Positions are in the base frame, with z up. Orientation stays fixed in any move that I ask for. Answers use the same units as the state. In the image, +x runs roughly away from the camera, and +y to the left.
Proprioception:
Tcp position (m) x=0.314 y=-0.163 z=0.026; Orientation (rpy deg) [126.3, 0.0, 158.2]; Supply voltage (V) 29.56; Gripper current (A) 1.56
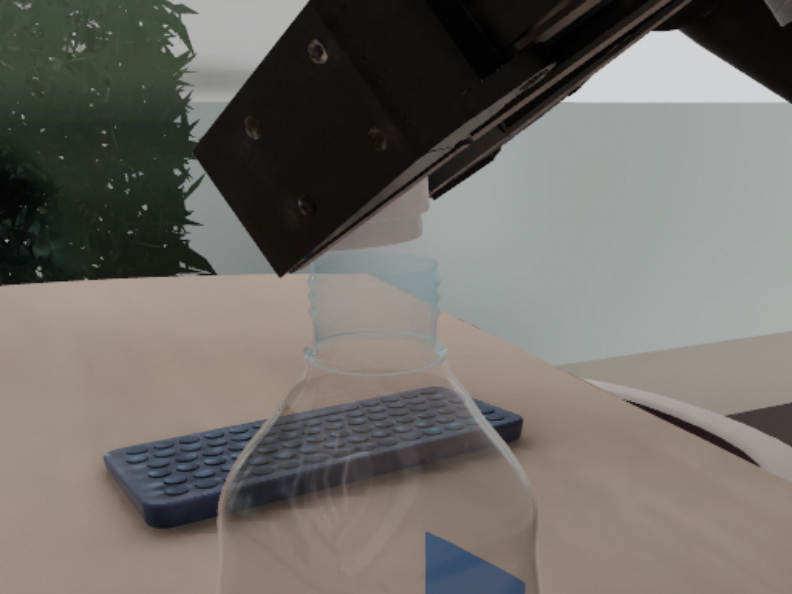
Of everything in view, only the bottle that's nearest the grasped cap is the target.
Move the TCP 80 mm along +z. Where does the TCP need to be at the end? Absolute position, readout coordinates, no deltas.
x=0.314 y=-0.163 z=0.106
